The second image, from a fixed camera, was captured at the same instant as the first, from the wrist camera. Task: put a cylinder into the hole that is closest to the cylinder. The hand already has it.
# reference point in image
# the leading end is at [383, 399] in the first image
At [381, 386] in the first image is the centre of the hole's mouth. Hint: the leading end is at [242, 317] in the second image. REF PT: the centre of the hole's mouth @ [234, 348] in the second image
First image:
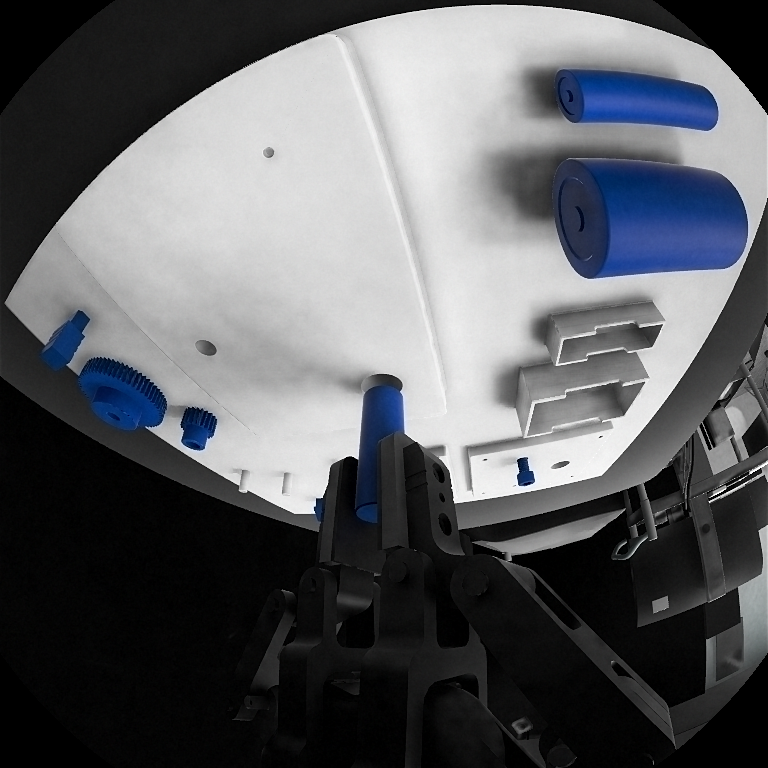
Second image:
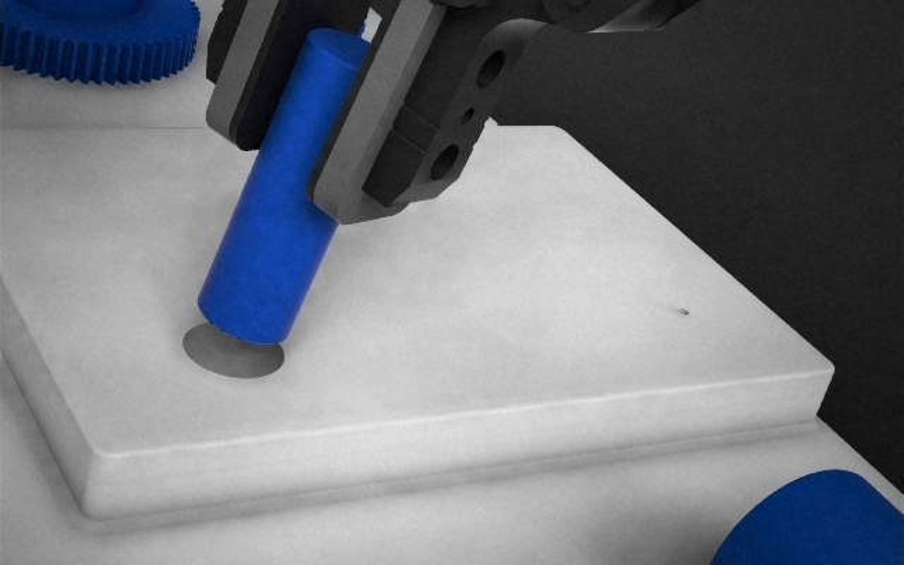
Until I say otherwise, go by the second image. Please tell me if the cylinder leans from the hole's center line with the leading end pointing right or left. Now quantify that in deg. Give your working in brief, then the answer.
Leading end at [242, 317]
30 mm back along its center line: [311, 160]
If it were straight, that would be at [276, 155]
The difference has a component of 34.9 px right
At about 6.46 px/mm, that's 34.9 / 6.46 = 5.4 mm
Its rear end leans asin(5.4 / 30) = 10° that way, so its leading end points left
Answer: Left, 10°
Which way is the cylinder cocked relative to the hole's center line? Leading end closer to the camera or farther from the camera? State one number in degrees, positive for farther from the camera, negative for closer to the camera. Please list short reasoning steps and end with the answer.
If it were straight, the cylinder would be seen about 59° from end-on
It's seen about 63° from end-on
Its rear end leans 63 - 59 = 4° farther from the camera, so its leading end points closer to the camera
Answer: -4
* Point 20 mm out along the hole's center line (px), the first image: [382, 429]
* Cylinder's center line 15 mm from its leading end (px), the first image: [382, 428]
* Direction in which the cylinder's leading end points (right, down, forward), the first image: [0.01, -0.68, 0.73]
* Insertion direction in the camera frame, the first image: [-0.01, -0.81, 0.59]
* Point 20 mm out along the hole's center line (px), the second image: [255, 244]
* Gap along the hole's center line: 6.4 mm
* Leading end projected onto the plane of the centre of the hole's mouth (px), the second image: [236, 350]
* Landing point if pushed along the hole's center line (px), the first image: [383, 386]
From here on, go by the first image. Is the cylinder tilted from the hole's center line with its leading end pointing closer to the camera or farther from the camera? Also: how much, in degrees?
Farther, 11°
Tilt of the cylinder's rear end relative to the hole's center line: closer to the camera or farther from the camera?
Closer
